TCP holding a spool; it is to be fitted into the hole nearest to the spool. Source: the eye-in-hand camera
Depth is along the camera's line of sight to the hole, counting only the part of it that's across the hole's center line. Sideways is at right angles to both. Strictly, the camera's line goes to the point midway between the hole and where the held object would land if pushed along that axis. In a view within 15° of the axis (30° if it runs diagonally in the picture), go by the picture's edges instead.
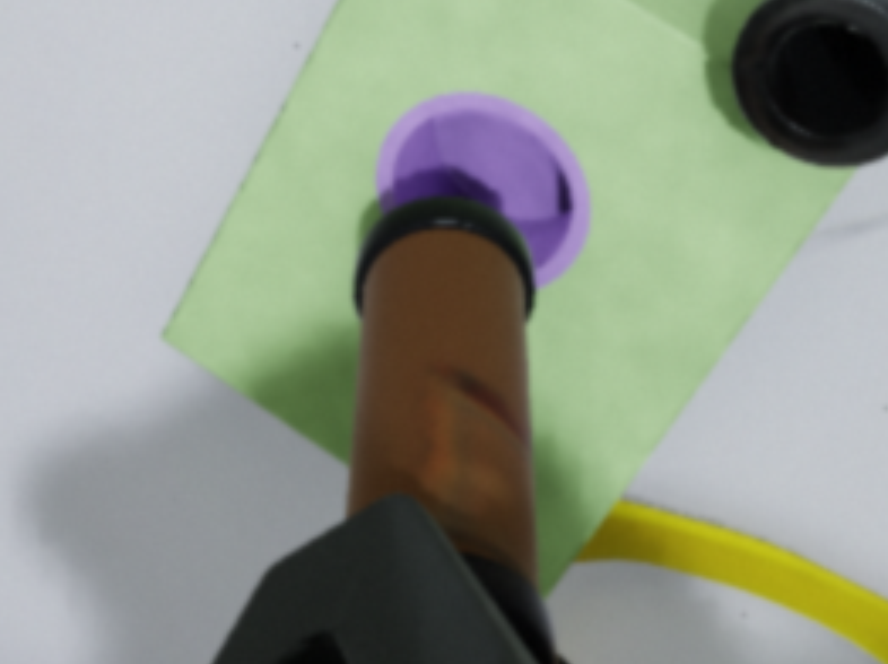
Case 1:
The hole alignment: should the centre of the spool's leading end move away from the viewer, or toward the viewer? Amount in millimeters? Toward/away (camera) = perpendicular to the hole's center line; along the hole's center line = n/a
away, 2 mm
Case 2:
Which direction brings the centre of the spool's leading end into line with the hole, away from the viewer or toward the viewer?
away
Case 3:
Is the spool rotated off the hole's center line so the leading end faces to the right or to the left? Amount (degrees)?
left, 18°
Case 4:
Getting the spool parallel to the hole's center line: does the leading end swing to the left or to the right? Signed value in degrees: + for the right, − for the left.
18
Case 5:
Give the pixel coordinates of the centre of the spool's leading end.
(443, 269)
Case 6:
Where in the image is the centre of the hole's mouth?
(480, 195)
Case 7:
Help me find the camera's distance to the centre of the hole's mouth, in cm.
21.4 cm
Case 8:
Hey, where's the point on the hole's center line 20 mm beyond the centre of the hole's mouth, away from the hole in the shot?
(423, 281)
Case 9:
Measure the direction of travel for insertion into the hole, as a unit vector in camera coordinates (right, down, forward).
[0.36, -0.30, 0.88]
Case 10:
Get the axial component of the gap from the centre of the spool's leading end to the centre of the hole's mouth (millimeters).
19 mm
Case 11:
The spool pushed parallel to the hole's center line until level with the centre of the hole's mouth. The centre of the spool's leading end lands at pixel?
(497, 188)
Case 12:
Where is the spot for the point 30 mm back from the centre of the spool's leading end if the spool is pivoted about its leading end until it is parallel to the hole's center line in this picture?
(337, 430)
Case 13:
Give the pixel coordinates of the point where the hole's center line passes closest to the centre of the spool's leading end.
(426, 276)
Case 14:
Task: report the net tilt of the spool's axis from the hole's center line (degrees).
19°
